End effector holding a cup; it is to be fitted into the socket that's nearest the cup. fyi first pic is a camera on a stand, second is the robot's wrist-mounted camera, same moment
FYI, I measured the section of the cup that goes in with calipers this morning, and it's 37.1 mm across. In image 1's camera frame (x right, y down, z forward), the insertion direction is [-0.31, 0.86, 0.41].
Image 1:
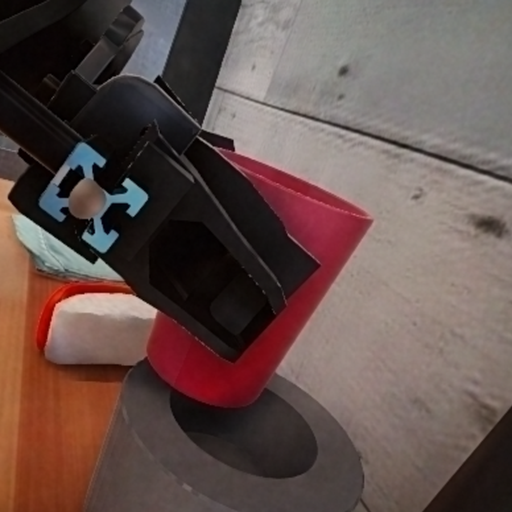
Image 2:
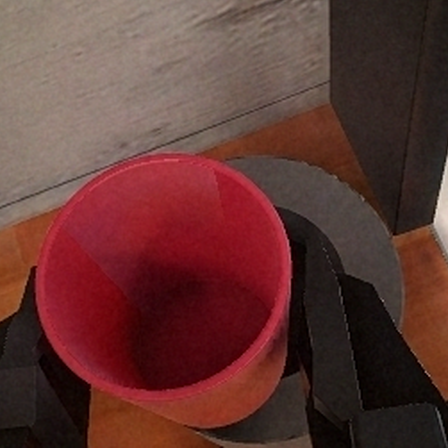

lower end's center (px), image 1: [202, 369]
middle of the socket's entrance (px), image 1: [243, 418]
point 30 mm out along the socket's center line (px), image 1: [289, 321]
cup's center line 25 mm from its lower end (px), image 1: [239, 291]
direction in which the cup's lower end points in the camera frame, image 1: [-0.36, 0.84, 0.40]
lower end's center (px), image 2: [209, 348]
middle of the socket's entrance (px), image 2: [255, 290]
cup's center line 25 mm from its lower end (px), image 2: [190, 318]
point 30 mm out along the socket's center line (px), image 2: [242, 253]
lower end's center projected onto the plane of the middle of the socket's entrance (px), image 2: [211, 352]
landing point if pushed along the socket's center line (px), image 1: [197, 382]
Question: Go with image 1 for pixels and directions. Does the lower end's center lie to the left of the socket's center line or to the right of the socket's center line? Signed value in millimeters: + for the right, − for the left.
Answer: -16
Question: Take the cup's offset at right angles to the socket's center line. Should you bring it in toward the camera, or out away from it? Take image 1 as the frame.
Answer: In toward the camera
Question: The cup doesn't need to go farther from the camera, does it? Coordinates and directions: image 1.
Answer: No, it doesn't.
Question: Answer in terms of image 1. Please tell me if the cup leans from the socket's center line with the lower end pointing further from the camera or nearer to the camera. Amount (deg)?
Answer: 1 deg nearer
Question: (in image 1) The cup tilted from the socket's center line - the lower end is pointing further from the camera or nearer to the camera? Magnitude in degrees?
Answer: 1 deg nearer
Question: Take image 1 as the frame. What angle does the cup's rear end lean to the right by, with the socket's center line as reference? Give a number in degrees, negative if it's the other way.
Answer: 3
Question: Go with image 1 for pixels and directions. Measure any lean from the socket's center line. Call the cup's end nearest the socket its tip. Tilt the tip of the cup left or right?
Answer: Right
